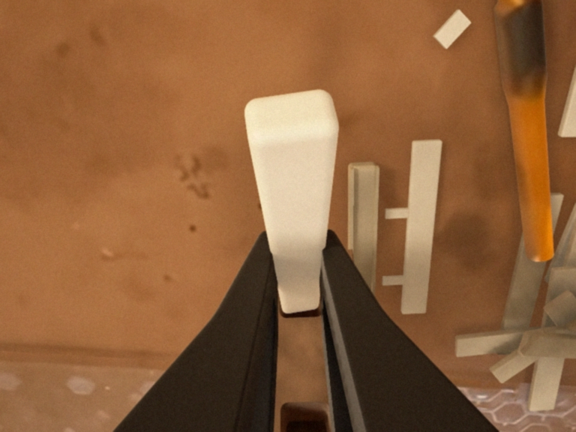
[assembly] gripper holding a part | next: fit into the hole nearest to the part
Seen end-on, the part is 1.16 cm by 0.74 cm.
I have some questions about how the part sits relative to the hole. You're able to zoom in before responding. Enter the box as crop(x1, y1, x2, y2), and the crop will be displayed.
crop(240, 180, 390, 330)
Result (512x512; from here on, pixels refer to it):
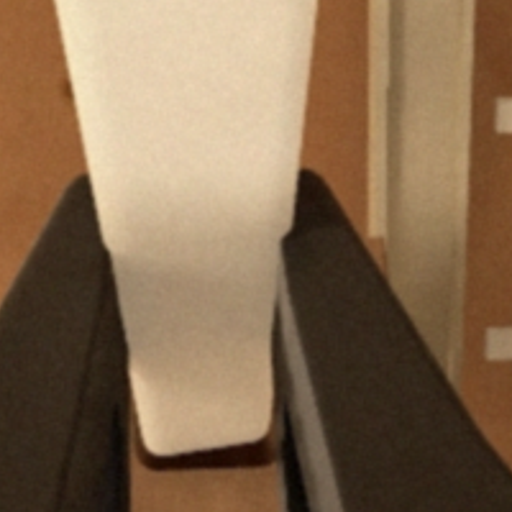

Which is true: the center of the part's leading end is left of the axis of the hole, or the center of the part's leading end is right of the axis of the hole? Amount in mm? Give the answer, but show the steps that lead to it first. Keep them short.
Leading end at (203, 413), hole at (207, 419)
Gap along the axis ≈ 0.8 mm
Pushed straight in, it lands at (203, 416)
Its miss has a component of 4.4 px left
Scale that way ≈ 10.82 px/mm
Offset = 4.4 / 10.82 = 0.4 mm
So: left, 0.4 mm

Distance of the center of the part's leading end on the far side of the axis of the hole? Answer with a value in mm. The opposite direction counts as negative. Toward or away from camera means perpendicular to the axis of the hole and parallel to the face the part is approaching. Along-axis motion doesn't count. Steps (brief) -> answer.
Leading end at (203, 413), hole at (207, 419)
Gap along the axis ≈ 0.8 mm
Pushed straight in, it lands at (203, 416)
Its miss has a component of 3.0 px away from the camera
Scale that way ≈ 10.23 px/mm
Offset = 3.0 / 10.23 = 0.3 mm
So: 0.3

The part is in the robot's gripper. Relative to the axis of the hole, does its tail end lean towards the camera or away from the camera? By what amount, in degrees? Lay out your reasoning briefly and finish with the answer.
If it were straight, the part would be seen about 22° from end-on
It's seen about 15° from end-on
Its tail end leans 22 - 15 = 7° towards the camera, so its leading end points away from the camera
So: towards, 7 degrees

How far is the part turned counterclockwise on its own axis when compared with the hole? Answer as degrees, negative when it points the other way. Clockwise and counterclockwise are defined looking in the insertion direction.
7

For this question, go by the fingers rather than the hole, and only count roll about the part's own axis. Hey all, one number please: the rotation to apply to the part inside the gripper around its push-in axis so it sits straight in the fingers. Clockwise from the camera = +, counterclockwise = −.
8°

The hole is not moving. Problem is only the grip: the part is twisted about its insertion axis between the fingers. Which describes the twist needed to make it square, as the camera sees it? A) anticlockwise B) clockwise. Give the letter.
B
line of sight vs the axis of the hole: 22 degrees
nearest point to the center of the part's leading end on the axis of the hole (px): (207, 416)
